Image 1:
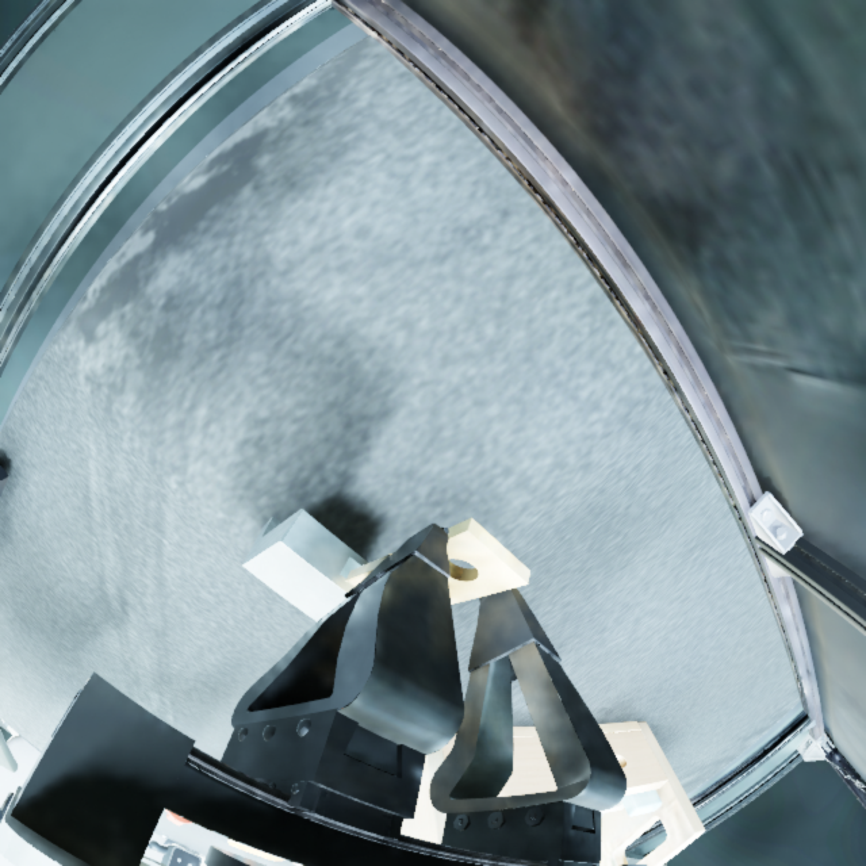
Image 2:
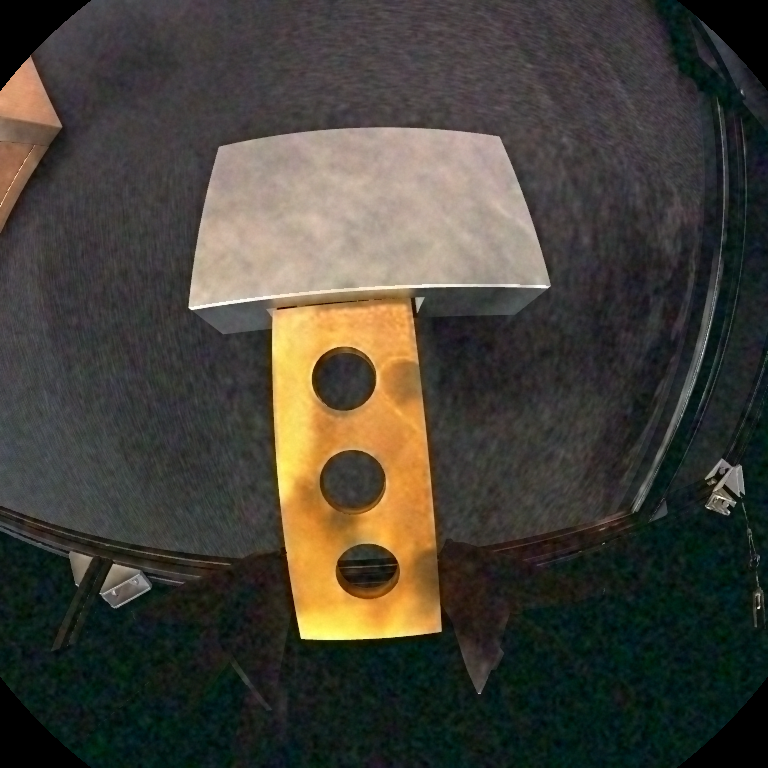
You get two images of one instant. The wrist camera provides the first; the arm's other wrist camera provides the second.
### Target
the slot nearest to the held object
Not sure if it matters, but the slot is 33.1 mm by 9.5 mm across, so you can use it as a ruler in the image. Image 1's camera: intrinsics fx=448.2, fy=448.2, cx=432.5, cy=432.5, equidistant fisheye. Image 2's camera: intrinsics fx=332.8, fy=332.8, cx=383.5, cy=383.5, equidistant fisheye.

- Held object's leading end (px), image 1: (373,594)
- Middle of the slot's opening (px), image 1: (374,588)
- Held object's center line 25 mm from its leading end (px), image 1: (410,583)
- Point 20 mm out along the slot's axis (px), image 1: (402,578)
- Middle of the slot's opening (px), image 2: (345,309)
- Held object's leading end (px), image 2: (341,306)
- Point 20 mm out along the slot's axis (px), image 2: (352,401)
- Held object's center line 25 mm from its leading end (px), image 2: (349,427)
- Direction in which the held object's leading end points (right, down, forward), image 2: [-0.08, -0.99, 0.14]
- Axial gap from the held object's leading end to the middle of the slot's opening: 0.0003 m
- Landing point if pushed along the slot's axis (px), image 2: (341,305)
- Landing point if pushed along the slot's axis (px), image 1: (373,594)
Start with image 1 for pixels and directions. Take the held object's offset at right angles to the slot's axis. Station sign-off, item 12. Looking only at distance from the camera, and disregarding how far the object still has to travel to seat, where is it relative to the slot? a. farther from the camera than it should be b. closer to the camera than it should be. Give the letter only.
b
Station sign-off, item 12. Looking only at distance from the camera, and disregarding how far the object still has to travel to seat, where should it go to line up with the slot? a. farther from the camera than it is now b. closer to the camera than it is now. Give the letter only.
a
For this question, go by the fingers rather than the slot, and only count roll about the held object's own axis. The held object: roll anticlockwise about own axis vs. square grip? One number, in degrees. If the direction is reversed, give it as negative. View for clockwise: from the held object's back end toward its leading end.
1
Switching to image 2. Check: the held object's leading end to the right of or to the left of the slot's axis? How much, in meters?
Left, 0.0008 m
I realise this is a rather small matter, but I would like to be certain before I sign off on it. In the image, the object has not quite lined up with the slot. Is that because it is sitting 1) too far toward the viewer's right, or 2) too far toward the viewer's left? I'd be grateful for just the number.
2
